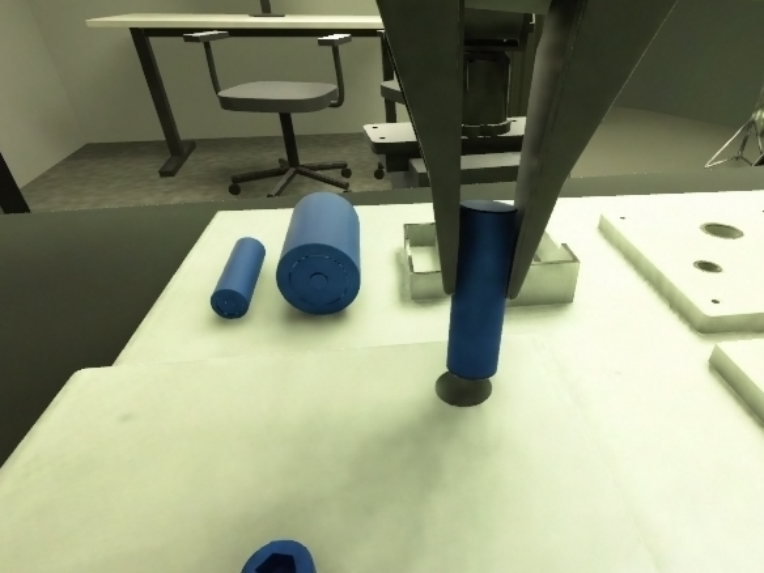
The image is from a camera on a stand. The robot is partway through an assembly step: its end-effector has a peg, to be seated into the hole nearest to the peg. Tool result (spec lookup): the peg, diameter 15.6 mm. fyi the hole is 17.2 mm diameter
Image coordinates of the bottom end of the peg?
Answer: [471, 368]

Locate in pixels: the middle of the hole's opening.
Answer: [463, 386]

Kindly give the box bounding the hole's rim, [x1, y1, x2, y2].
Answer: [435, 368, 491, 406]

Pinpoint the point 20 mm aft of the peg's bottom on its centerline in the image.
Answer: [477, 308]

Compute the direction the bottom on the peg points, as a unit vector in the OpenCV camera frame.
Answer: [-0.08, 0.90, 0.44]

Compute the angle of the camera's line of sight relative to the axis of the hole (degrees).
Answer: 47.7°

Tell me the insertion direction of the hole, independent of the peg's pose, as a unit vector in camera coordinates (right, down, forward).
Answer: [-0.02, 0.81, 0.59]

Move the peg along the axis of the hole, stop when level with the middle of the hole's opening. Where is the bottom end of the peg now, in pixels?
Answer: [471, 378]

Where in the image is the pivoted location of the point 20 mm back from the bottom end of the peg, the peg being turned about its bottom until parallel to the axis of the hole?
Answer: [473, 313]

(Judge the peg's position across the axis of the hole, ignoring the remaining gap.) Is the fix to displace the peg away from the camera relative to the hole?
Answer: No

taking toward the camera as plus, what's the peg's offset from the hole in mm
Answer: -4 mm

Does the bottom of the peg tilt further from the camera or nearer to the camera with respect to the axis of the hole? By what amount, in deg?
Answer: Nearer, 10.1°

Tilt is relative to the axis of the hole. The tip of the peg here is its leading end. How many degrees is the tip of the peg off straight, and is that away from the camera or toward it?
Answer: 10.1°, toward the camera

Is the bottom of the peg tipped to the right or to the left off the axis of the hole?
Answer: Left

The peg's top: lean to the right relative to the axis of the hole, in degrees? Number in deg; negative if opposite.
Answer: 3.1
